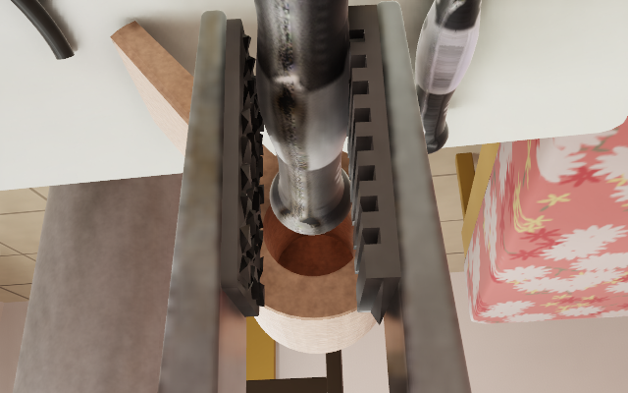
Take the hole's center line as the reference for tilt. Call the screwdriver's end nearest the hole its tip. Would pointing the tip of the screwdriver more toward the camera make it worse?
No

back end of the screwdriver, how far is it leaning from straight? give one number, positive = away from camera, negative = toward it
-3°

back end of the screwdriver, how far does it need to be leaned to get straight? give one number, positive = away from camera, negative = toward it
+3°

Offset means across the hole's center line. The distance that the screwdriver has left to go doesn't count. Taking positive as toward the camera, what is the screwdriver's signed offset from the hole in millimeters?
-7.1 mm
